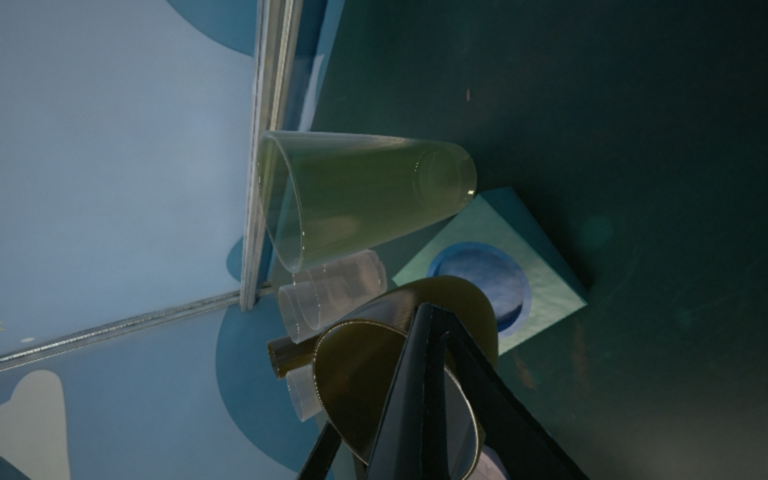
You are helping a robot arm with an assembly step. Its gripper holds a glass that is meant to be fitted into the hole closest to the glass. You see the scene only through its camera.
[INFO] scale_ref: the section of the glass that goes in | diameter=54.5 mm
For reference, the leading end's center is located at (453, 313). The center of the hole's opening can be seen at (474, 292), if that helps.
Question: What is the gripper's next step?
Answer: Move the glass 5 mm to the right and 3 mm toward the top of the picture. Then push it straight in.
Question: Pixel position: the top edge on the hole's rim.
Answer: (477, 249)
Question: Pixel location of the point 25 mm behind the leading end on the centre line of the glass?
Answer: (437, 334)
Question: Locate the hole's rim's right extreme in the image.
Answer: (523, 303)
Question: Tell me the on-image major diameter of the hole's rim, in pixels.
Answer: 96
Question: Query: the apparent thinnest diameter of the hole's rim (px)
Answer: 81
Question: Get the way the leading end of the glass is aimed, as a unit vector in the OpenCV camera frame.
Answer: [0.51, -0.26, 0.82]
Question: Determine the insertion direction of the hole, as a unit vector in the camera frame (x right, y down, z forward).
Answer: [0.51, -0.23, 0.83]
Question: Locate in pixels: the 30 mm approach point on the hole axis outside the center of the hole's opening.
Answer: (459, 312)
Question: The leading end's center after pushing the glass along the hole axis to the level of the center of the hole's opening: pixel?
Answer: (466, 295)
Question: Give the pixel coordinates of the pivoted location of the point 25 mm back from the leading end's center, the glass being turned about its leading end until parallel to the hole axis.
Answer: (437, 333)
